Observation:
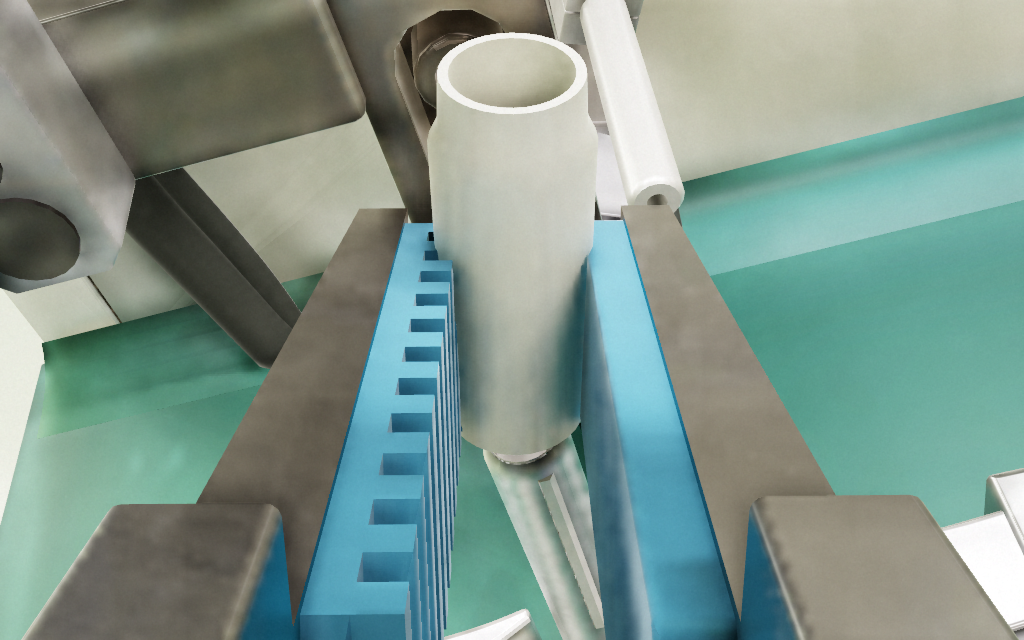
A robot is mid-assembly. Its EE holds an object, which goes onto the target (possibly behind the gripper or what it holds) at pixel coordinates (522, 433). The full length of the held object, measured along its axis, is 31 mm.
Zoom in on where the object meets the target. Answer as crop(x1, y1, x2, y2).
crop(280, 110, 710, 540)
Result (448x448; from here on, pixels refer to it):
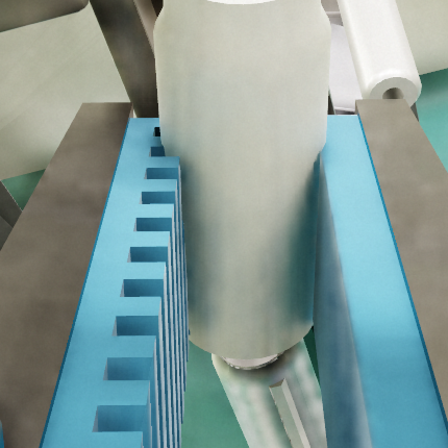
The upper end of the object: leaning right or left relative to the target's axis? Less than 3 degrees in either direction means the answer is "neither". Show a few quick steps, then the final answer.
Bottom at (245, 307)
20 mm back along its center line: (242, 100)
If it were straight, that would be at (171, 115)
The difference has a component of 71.7 px right
At about 15.45 px/mm, that's 71.7 / 15.45 = 4.6 mm
Its upper end leans asin(4.6 / 20) = 13° that way, so its bottom points left
So: Right
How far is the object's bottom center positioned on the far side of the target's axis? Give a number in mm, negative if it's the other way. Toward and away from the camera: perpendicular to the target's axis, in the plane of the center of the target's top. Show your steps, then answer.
Bottom at (245, 307), target at (253, 336)
Gap along the axis ≈ 3.9 mm
Pushed straight on, it lands at (257, 338)
Its miss has a component of 3.0 px to the near side
Scale that way ≈ 9.8 px/mm
Offset = 3.0 / 9.8 = 0.3 mm
So: -0.3
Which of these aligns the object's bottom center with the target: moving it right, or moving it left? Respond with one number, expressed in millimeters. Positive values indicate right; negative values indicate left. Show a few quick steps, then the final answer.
Bottom at (245, 307), target at (253, 336)
Gap along the axis ≈ 3.9 mm
Pushed straight on, it lands at (257, 338)
Its miss has a component of 3.2 px right
Scale that way ≈ 12.78 px/mm
Offset = 3.2 / 12.78 = 0.3 mm
So: -0.3
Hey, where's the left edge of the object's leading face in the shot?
(174, 323)
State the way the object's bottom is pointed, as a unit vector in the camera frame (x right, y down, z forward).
[0.01, 0.72, 0.69]
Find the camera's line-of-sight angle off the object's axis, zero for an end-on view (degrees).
42 degrees
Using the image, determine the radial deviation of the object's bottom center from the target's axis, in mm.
0.4 mm
